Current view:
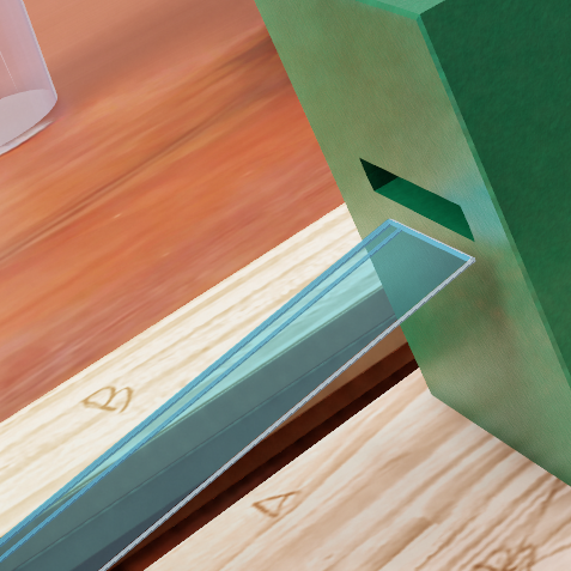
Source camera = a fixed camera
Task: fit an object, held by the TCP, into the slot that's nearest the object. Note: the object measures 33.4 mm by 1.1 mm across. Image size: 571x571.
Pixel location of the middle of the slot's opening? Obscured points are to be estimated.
[414, 198]
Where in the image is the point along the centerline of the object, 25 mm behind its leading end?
[311, 337]
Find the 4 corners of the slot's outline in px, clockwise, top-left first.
[358, 157], [460, 205], [476, 242], [373, 190]
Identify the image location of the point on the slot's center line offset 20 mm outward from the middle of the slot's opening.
[310, 259]
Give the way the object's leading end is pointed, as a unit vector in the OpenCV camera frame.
[0.75, -0.62, 0.22]
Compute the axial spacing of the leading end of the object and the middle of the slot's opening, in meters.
0.002 m
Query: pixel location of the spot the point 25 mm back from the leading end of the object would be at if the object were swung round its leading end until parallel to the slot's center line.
[299, 316]
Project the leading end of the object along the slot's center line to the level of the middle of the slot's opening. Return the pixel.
[445, 230]
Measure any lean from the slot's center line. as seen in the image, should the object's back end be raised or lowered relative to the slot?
it should be raised.
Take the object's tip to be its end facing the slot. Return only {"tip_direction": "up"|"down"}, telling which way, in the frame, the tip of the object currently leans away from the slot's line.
{"tip_direction": "up"}
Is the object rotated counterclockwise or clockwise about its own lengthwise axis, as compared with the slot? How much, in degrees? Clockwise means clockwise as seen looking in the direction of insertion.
counterclockwise, 3°
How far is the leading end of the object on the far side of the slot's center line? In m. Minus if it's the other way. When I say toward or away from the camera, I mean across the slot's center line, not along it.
-0.006
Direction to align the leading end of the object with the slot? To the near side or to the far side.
far side
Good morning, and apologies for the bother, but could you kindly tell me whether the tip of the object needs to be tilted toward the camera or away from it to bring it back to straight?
Away
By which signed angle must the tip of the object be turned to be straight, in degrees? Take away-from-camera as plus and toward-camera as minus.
+4°
